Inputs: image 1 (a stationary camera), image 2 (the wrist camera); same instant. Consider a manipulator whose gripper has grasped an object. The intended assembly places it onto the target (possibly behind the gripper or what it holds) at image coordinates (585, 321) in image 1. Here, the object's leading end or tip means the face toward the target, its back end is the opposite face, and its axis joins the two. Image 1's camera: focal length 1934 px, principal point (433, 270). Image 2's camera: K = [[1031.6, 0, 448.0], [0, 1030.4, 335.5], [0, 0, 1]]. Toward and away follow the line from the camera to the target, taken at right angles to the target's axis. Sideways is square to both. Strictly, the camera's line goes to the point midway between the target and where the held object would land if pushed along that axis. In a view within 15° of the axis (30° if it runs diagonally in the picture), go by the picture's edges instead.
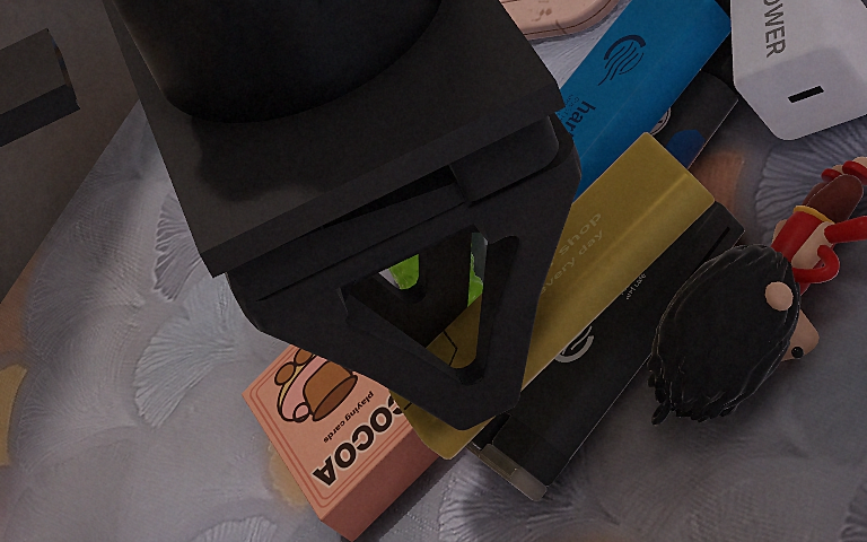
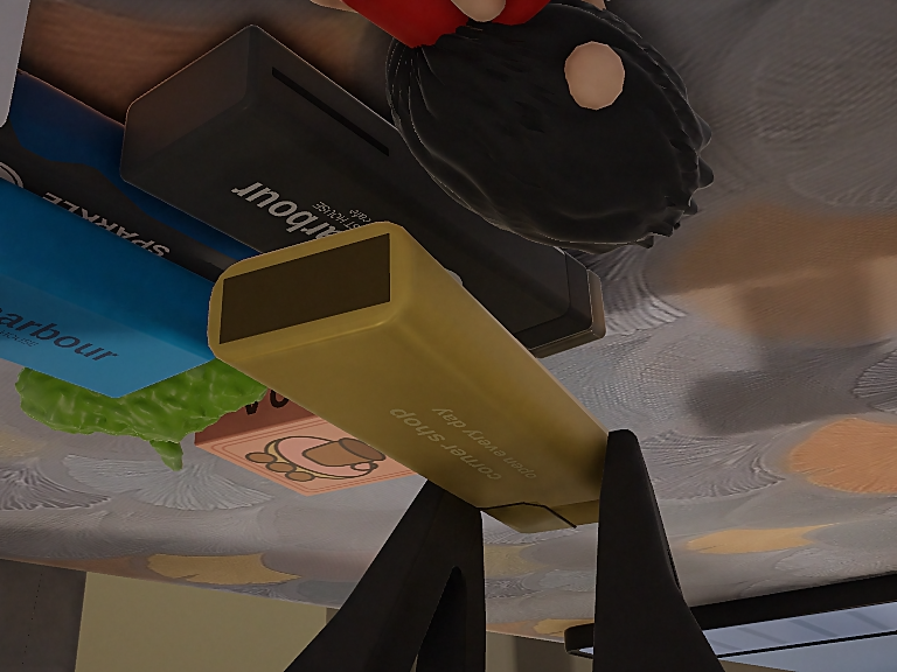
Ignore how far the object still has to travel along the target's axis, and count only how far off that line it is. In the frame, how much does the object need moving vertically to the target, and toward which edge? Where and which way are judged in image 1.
1.5 mm, toward the top edge
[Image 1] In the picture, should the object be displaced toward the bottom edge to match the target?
No
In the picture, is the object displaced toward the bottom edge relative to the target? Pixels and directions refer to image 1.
Yes
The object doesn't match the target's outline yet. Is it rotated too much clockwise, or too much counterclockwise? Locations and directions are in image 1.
It's rotated too much clockwise.
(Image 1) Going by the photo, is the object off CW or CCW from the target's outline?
It's off 12° CW.
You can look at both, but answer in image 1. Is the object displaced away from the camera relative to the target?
No
